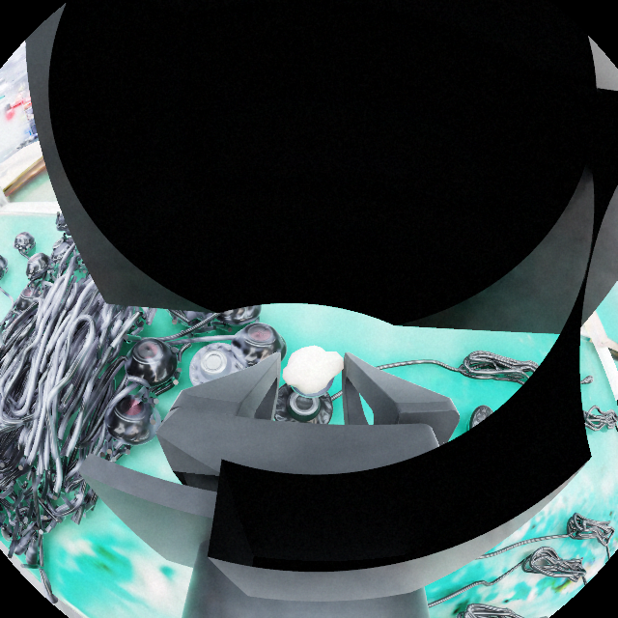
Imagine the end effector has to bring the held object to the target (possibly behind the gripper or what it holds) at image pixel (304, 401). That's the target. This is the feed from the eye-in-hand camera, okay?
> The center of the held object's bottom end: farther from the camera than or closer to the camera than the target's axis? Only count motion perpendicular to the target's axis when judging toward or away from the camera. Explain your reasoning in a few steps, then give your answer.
Lower end at (311, 375), target at (304, 401)
Gap along the axis ≈ 27.0 mm
Pushed straight on, it lands at (306, 391)
Its miss has a component of 9.8 px farther from the camera
Scale that way ≈ 1.49 px/mm
Offset = 9.8 / 1.49 = 6.6 mm
Final answer: farther

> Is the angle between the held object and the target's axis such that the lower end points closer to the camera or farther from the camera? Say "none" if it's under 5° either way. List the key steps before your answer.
If it were straight, the held object would be seen about 24° from end-on
It's seen about 10° from end-on
Its top leans 24 - 10 = 14° closer to the camera, so its lower end points farther from the camera
Final answer: farther

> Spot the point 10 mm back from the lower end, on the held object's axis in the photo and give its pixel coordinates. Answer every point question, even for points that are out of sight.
(311, 371)

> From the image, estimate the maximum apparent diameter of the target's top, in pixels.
30

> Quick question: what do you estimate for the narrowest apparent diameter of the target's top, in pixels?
28

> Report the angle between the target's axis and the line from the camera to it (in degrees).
18

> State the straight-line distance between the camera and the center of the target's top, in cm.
17.0 cm

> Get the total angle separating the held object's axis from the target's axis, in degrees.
14
